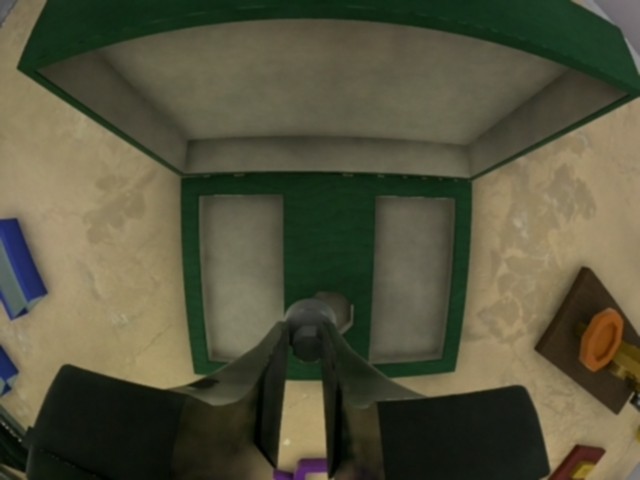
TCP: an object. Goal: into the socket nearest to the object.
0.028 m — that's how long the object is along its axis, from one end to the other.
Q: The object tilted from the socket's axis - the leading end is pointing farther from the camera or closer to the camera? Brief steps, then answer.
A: If it were straight, the object would be seen about 21° from end-on
It's seen about 28° from end-on
Its back end leans 28 - 21 = 7° farther from the camera, so its leading end points closer to the camera
Answer: Closer
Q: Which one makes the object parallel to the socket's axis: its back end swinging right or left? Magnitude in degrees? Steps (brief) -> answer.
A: Leading end at [310, 321]
20 mm back along its center line: [309, 341]
If it were straight, that would be at [309, 336]
The difference has a component of 0.9 px left
At about 2.22 px/mm, that's 0.9 / 2.22 = 0.4 mm
Its back end leans asin(0.4 / 20) = 1° that way, so its leading end points right
Answer: Right, 1°
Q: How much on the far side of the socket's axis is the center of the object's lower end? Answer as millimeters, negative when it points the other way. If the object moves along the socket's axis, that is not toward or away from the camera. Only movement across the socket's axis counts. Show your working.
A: Leading end at [310, 321], socket at [328, 316]
Gap along the axis ≈ 21.2 mm
Pushed straight in, it lands at [310, 307]
Its miss has a component of 9.5 px closer to the camera
Scale that way ≈ 1.63 px/mm
Offset = 9.5 / 1.63 = 5.8 mm
Answer: -5.8
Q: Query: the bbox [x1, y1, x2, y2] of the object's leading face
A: [284, 297, 335, 342]
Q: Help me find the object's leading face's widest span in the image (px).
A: 51 px
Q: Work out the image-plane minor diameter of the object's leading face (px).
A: 44 px
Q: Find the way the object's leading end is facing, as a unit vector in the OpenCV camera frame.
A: [-0.01, -0.23, 0.97]
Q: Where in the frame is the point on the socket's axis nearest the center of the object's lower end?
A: [330, 330]
